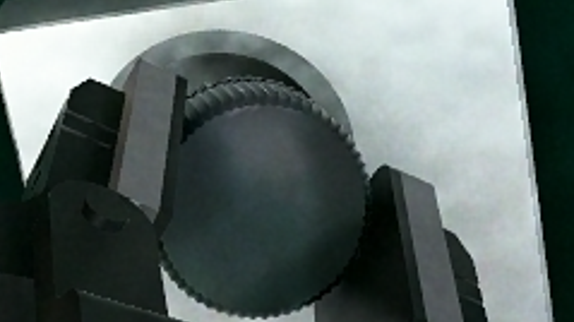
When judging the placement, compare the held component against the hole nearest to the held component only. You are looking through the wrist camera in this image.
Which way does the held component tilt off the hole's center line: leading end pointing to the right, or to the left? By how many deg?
left, 10°
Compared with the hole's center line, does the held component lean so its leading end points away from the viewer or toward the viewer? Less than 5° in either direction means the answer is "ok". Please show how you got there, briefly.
Leading end at [241, 184]
10 mm back along its center line: [253, 198]
If it were straight, that would be at [237, 218]
The difference has a component of 19.8 px toward the viewer
At about 6.88 px/mm, that's 19.8 / 6.88 = 2.9 mm
Its back end leans asin(2.9 / 10) = 17° that way, so its leading end points away from the viewer
Answer: away
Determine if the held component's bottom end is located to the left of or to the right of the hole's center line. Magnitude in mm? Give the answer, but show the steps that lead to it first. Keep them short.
Leading end at [241, 184], hole at [221, 153]
Gap along the axis ≈ 9.7 mm
Pushed straight in, it lands at [245, 154]
Its miss has a component of 23.5 px to the right
Scale that way ≈ 7.05 px/mm
Offset = 23.5 / 7.05 = 3.3 mm
Answer: right, 3.3 mm
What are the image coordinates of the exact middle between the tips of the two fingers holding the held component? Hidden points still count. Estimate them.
[251, 201]
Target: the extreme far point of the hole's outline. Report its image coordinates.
[208, 248]
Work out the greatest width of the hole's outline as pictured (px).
217 px
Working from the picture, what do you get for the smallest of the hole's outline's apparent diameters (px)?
195 px
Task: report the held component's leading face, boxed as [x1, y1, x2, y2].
[132, 75, 349, 292]
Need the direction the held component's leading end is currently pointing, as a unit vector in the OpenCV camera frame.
[-0.12, -0.10, 0.99]
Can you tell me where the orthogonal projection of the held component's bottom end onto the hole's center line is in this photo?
[217, 183]
